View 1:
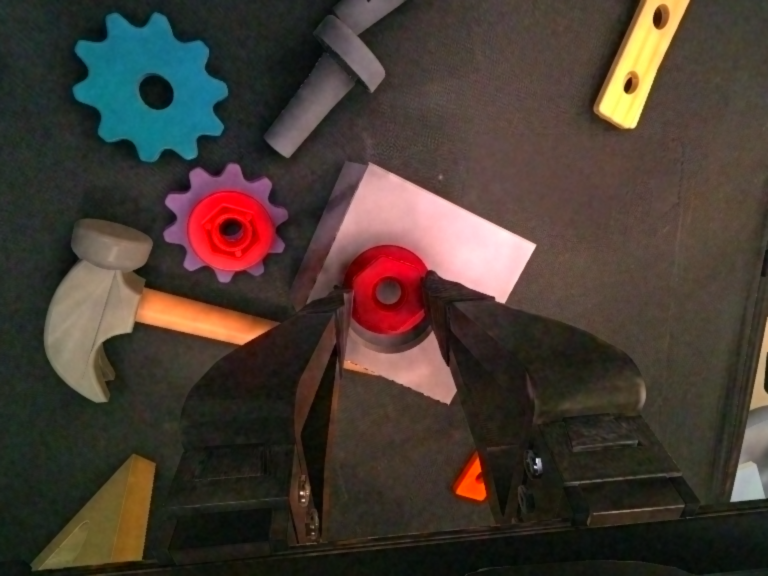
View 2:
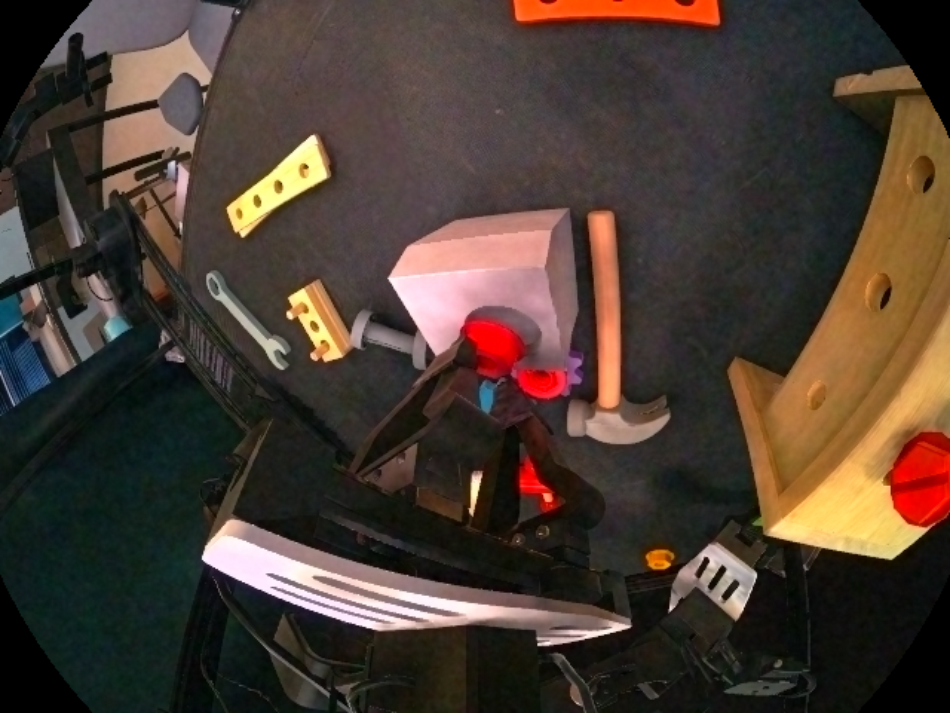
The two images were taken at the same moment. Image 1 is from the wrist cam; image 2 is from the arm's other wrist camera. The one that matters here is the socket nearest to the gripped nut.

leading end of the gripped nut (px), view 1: [387, 289]
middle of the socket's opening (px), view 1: [390, 306]
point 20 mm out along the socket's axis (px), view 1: [392, 321]
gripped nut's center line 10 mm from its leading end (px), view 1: [388, 293]
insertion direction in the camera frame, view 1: [-0.03, -0.21, 0.98]
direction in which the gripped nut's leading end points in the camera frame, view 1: [-0.03, -0.11, 0.99]
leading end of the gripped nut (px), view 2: [492, 341]
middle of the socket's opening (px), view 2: [502, 333]
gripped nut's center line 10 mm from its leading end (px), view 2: [486, 358]
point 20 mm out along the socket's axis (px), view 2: [493, 367]
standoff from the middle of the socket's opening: 2 mm
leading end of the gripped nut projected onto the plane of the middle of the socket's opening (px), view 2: [493, 339]
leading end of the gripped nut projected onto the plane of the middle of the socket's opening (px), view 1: [387, 288]

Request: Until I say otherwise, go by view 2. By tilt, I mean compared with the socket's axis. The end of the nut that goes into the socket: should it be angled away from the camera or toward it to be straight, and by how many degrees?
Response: Away from the camera, 5°

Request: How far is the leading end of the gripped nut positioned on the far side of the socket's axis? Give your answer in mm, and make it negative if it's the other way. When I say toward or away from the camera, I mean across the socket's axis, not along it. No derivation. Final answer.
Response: +6

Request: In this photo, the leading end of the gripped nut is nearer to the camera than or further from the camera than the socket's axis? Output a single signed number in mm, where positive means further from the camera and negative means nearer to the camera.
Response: +6

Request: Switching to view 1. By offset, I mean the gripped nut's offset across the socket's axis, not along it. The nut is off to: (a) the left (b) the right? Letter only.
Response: a

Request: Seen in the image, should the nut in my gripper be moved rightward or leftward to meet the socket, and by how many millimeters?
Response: Rightward, 1 mm

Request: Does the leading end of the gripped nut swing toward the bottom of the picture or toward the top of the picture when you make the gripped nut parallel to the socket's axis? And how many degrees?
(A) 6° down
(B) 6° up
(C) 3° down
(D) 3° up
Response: B
